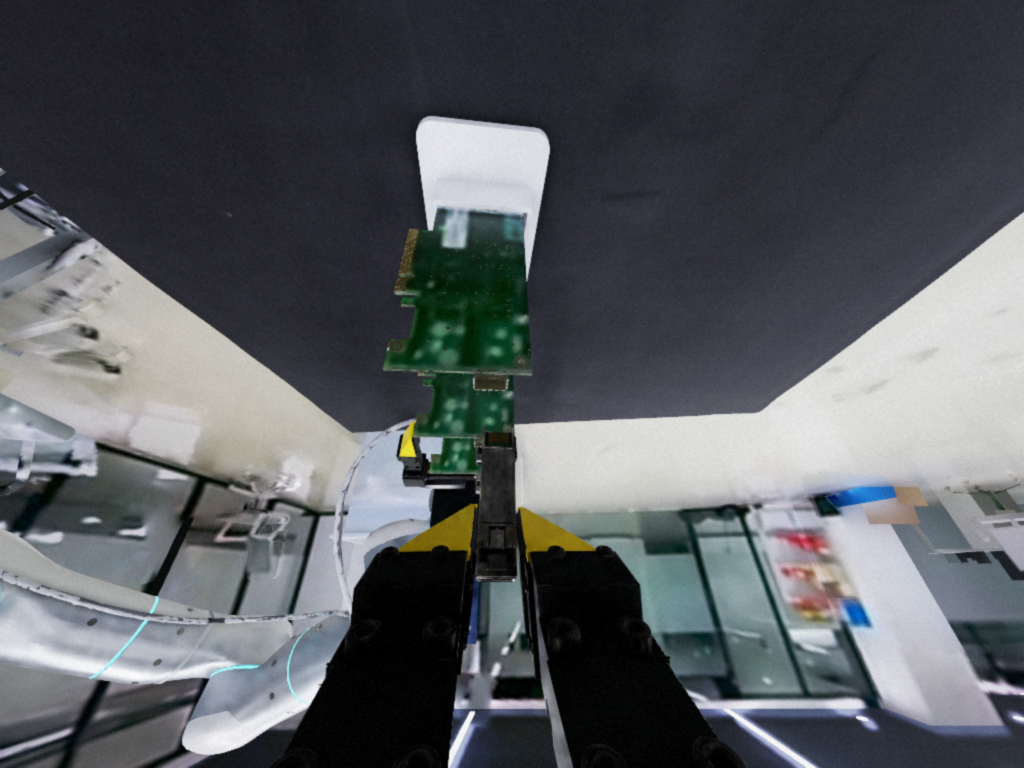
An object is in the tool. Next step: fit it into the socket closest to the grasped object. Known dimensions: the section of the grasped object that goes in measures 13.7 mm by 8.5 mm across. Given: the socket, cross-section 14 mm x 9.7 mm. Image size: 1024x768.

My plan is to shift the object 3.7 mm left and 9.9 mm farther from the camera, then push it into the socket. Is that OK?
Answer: Not yet. That move goes the wrong way. Tilt the object's rear end 6 degrees farther from the camera, pivoting on its leading end. Shift the object 3.7 mm left and 9.9 mm closer to the camera. Then push it straight in.

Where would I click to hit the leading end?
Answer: (498, 430)

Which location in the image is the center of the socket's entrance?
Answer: (490, 384)

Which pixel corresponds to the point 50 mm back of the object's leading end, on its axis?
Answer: (496, 557)

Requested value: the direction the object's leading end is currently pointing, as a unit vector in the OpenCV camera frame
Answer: [-0.01, -0.80, 0.60]

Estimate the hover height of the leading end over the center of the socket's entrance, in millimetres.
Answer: 17.7 mm

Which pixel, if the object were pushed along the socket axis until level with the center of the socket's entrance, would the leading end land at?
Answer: (498, 395)

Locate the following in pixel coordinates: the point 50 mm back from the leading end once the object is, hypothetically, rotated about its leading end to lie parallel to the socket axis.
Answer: (497, 558)
